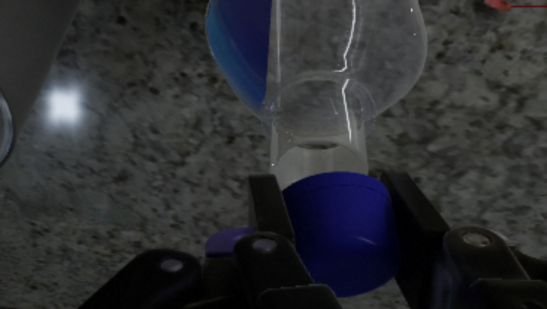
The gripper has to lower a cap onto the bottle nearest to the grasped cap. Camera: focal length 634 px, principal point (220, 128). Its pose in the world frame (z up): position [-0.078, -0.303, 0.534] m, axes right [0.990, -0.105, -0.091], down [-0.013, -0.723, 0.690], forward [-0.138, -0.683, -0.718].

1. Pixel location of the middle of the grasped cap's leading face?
(330, 205)
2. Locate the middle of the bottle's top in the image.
(318, 171)
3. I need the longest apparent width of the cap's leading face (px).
118
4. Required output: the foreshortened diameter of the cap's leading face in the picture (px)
63
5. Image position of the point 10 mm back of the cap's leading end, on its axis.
(336, 239)
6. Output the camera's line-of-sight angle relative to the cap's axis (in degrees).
58.1
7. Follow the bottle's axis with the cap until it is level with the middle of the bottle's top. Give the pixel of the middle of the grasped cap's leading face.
(329, 183)
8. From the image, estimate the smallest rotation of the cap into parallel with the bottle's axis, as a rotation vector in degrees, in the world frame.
[-7, -6, 0]
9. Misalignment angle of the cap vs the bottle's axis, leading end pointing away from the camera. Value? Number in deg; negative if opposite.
-7.4
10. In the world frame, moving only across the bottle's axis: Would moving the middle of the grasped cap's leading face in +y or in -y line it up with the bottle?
+y
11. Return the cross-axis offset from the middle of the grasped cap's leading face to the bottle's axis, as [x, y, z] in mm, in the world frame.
[-2.9, 4.9, 0.0]
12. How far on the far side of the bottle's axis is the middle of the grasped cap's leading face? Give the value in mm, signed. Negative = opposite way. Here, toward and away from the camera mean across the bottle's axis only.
4.9
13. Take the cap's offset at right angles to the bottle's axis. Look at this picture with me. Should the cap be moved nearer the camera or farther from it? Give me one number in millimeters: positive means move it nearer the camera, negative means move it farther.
+4.9 mm
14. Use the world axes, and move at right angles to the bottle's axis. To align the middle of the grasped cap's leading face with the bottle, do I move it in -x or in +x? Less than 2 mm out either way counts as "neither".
-x
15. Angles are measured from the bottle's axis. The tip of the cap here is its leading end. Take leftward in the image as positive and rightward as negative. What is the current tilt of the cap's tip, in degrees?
5.8°
